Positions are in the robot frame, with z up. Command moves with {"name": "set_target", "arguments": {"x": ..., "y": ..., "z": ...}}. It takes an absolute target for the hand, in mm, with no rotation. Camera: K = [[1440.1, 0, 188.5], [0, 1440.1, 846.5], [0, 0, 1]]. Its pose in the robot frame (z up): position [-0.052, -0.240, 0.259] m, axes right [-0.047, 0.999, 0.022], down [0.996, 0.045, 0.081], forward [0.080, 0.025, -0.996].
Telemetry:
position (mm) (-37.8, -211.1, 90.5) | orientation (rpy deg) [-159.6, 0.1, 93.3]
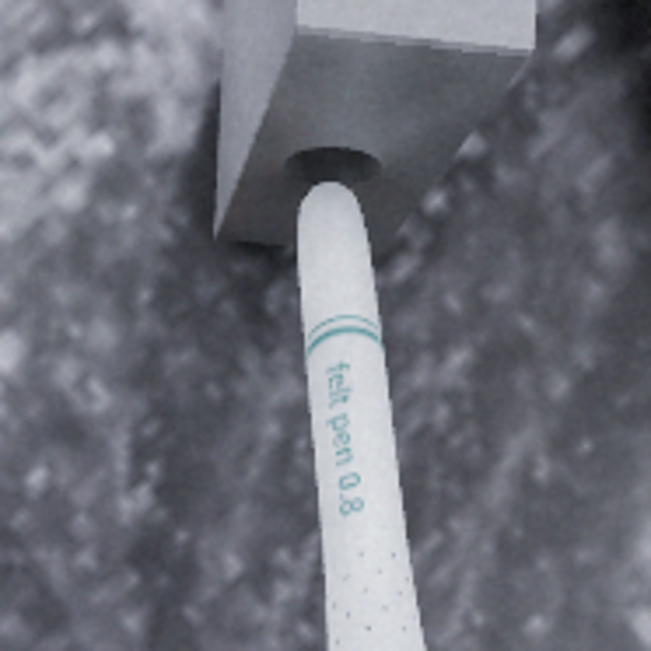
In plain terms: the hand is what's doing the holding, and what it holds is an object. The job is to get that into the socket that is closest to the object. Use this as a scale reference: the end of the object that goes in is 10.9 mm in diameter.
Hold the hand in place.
{"name": "set_target", "arguments": {"x": -37.8, "y": -211.1, "z": 90.5}}
